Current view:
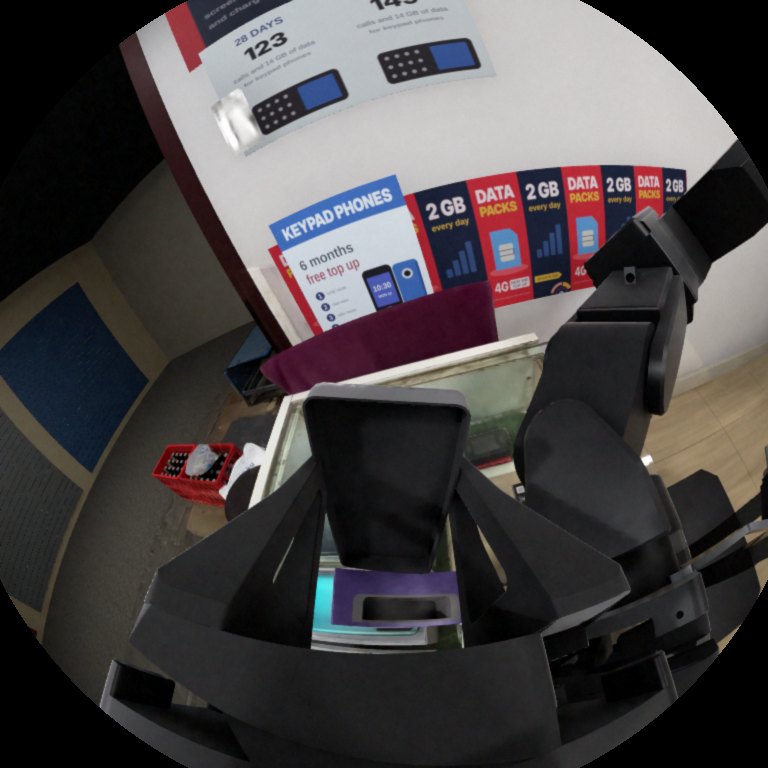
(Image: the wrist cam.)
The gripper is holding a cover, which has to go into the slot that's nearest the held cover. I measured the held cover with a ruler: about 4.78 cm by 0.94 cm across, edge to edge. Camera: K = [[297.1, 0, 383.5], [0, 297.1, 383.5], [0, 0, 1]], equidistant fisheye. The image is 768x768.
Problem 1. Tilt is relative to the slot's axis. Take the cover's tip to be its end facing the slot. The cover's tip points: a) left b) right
b
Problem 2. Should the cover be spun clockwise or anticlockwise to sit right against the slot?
anticlockwise
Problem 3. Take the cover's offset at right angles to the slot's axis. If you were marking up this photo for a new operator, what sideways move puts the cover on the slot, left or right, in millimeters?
Right, 16.2 mm
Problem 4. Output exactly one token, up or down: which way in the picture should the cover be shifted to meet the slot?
down
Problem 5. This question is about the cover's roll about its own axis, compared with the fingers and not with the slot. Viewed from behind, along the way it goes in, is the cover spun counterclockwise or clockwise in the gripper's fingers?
clockwise
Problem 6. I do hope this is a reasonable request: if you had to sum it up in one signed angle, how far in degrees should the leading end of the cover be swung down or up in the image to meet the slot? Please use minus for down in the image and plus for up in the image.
+13°
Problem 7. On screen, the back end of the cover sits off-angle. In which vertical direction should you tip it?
Down
